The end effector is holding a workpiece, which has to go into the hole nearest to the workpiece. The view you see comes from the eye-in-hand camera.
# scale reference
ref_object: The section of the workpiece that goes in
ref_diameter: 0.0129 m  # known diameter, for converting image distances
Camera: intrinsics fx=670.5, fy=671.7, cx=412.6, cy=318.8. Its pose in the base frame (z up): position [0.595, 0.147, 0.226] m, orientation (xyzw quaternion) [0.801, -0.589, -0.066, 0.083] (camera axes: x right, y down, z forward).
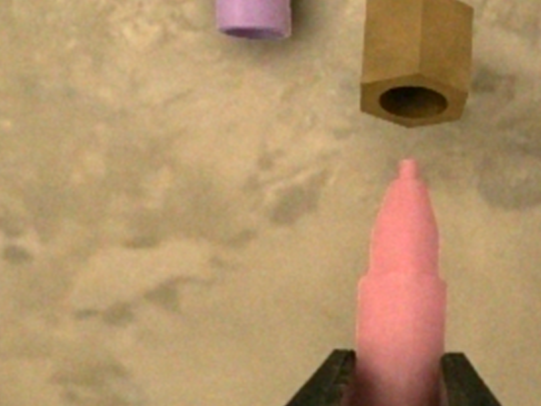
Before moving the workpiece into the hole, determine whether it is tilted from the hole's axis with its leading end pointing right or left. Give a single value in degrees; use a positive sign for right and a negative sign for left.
0
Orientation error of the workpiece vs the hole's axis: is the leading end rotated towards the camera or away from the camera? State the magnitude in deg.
5° away
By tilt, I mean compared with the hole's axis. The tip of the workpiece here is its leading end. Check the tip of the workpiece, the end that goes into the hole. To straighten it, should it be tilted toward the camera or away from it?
Toward the camera
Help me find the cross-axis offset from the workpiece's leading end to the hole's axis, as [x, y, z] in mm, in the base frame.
[-1.7, -0.4, -4.5]
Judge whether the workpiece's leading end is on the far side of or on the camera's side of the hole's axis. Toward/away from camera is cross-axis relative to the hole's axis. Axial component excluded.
camera's side
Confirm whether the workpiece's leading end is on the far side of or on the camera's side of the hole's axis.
camera's side
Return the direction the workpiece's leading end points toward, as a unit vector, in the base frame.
[0.87, 0.23, -0.44]
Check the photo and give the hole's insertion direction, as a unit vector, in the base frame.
[0.91, 0.23, -0.35]
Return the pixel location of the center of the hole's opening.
(413, 103)
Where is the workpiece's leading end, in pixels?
(409, 159)
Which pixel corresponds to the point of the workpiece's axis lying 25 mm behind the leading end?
(404, 259)
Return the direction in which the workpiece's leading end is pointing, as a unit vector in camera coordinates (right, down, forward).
[0.04, -0.97, 0.24]
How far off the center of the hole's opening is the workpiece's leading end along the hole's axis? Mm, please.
17 mm
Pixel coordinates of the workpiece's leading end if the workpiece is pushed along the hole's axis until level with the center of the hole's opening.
(413, 93)
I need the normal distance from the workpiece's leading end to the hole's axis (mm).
5
